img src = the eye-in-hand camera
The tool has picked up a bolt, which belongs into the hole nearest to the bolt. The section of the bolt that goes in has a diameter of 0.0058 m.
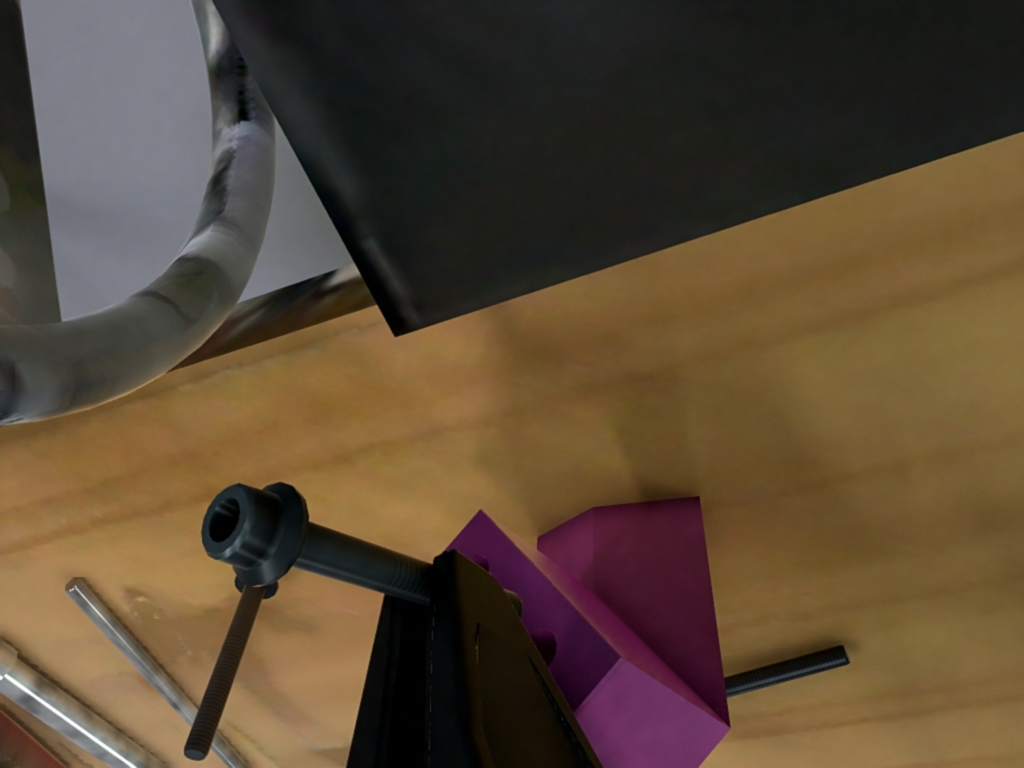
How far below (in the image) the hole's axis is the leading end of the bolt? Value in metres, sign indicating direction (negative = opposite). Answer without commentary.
-0.0032
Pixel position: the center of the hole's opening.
(537, 650)
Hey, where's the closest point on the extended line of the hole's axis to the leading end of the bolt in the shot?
(502, 630)
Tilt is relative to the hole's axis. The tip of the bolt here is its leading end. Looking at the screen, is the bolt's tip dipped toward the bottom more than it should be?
No
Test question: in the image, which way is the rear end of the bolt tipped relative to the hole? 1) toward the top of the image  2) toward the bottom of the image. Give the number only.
2
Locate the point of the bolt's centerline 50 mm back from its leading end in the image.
(266, 532)
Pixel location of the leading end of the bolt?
(510, 610)
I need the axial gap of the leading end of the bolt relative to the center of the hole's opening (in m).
0.0106 m
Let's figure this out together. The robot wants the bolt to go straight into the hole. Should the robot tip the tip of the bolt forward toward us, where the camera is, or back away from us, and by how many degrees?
Forward toward us, 3 degrees.
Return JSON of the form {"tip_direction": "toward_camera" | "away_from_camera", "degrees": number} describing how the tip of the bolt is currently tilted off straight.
{"tip_direction": "away_from_camera", "degrees": 3}
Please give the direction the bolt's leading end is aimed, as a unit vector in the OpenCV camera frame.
[0.57, 0.38, 0.73]
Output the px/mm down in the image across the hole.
6.2
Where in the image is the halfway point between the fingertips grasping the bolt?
(479, 597)
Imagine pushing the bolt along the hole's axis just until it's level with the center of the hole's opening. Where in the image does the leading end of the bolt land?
(544, 631)
